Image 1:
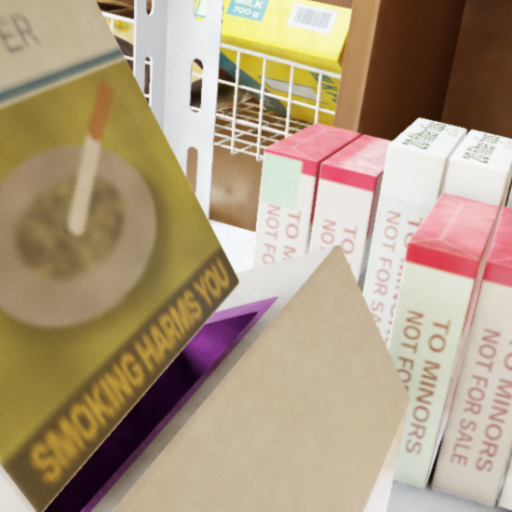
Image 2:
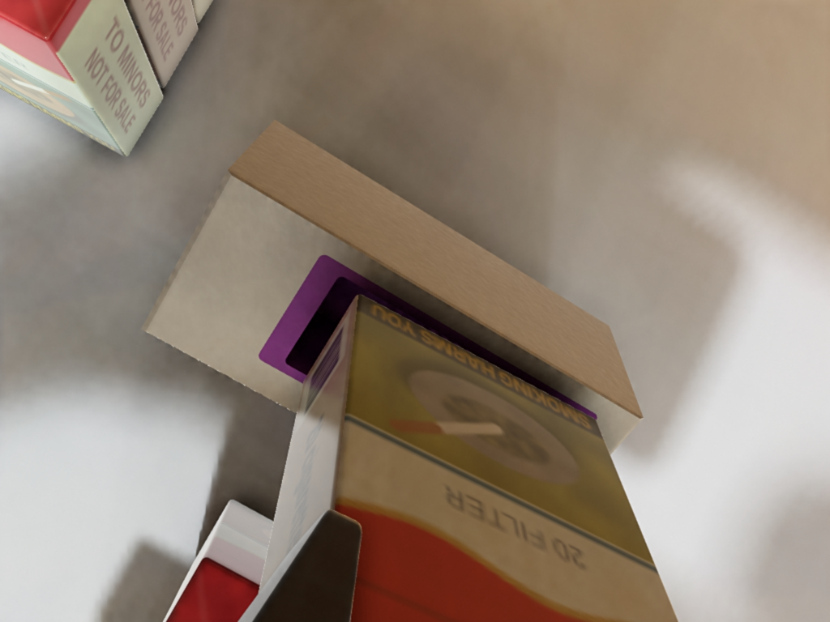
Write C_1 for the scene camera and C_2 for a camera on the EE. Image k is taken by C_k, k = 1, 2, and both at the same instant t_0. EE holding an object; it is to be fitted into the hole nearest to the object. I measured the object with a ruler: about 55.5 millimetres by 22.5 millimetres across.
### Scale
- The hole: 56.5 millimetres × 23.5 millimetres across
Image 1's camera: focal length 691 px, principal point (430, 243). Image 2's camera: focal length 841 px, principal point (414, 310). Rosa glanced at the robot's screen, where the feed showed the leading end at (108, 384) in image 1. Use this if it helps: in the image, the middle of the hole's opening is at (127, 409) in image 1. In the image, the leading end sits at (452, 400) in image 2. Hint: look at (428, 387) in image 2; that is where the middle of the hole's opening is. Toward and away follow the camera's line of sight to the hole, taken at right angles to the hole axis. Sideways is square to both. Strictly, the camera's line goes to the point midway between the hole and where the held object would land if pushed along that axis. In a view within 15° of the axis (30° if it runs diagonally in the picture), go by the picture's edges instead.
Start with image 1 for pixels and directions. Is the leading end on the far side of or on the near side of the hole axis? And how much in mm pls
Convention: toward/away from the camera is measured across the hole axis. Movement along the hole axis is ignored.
4.9 mm to the near side
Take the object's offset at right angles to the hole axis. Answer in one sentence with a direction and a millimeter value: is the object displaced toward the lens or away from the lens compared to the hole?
It is displaced 4.9 mm toward the lens.
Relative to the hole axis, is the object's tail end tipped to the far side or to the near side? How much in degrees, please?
3.8 deg to the near side
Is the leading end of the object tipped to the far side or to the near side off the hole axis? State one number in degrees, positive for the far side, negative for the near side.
3.8
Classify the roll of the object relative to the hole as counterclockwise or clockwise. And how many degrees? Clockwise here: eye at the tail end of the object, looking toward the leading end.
1.3 deg counterclockwise
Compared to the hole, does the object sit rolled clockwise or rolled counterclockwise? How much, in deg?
1.3 deg counterclockwise
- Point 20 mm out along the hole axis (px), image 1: (64, 308)
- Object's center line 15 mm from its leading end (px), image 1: (58, 306)
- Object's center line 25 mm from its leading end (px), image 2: (460, 473)
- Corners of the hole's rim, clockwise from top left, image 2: (339, 274), (573, 411), (508, 488), (283, 362)
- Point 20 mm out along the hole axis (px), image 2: (425, 440)
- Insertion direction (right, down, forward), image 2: [0.05, -0.42, 0.91]
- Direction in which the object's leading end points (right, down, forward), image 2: [-0.02, -0.41, 0.91]
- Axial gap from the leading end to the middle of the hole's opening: 7.0 mm
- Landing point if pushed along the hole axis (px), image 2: (452, 383)
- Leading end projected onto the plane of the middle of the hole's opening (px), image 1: (130, 419)
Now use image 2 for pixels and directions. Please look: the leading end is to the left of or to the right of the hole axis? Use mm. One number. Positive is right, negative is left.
4.8
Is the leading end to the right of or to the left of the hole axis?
Right
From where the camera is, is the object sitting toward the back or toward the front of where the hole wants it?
front
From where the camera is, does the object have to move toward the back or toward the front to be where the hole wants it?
back
